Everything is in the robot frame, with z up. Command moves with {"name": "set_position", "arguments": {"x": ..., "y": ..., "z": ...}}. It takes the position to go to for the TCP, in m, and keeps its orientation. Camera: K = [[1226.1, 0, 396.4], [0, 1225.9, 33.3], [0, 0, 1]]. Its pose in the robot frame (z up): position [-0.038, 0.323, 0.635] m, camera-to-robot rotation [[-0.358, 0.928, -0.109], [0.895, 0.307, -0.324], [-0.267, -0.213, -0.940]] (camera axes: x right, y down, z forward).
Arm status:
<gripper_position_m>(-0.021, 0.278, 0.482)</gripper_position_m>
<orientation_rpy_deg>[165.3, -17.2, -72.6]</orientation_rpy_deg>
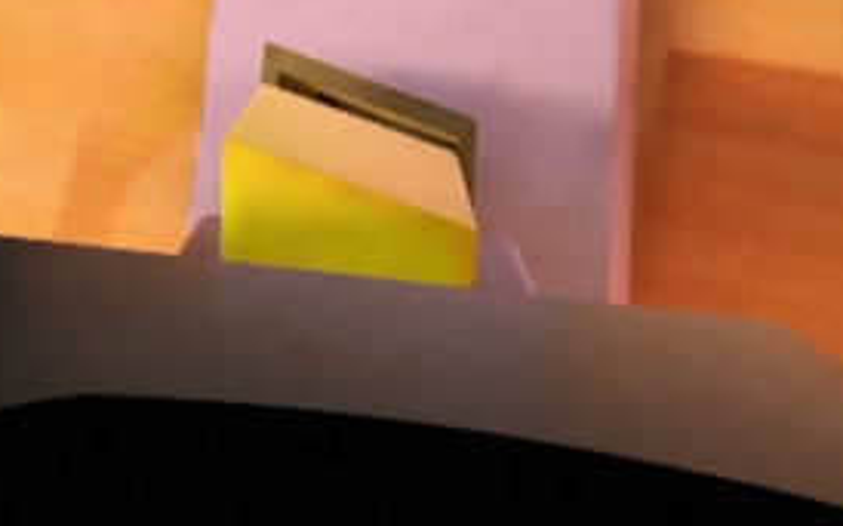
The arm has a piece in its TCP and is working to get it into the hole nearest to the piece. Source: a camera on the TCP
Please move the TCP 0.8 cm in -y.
{"name": "set_position", "arguments": {"x": -0.021, "y": 0.270, "z": 0.482}}
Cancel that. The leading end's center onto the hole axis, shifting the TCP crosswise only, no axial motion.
{"name": "set_position", "arguments": {"x": -0.022, "y": 0.274, "z": 0.482}}
